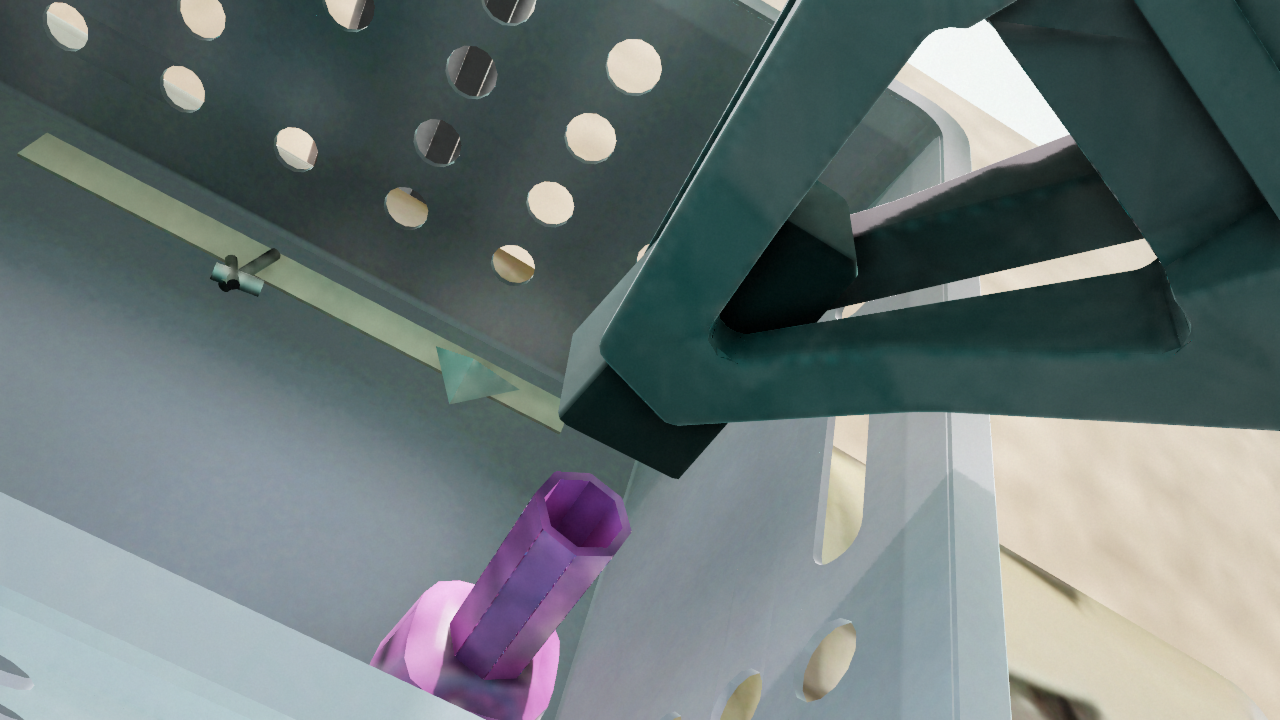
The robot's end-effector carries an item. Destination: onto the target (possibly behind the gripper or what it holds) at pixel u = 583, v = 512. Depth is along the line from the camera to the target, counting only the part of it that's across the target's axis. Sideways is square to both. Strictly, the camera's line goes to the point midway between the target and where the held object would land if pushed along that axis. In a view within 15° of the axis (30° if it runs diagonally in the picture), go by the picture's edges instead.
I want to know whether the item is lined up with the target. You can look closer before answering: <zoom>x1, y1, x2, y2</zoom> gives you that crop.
<zoom>360, 40, 1000, 680</zoom>
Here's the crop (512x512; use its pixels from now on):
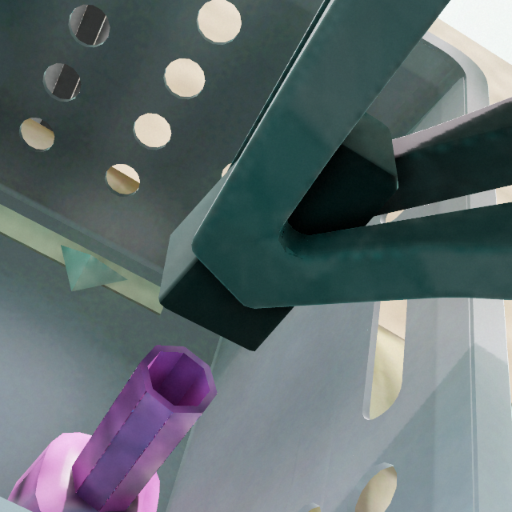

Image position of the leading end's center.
(212, 290)

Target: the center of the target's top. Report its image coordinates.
(179, 378)

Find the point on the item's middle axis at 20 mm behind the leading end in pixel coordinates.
(278, 216)

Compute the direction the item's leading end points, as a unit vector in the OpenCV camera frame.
[-0.54, 0.62, 0.57]

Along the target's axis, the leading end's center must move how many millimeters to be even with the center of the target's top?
14.2 mm

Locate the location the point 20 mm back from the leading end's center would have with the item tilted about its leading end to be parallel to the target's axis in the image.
(265, 212)

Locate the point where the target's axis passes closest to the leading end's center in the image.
(213, 331)

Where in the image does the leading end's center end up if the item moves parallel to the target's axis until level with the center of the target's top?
(180, 337)

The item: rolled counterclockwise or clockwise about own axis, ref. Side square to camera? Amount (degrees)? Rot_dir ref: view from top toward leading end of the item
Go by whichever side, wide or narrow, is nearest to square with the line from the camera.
Counterclockwise, 23°

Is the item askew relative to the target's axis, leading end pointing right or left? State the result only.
Left

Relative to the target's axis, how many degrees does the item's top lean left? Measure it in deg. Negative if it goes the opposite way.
-6

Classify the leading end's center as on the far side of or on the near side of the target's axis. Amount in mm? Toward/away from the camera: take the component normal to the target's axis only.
Far side, 8.5 mm

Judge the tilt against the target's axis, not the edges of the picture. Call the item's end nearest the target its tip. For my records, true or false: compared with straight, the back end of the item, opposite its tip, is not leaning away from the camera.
False
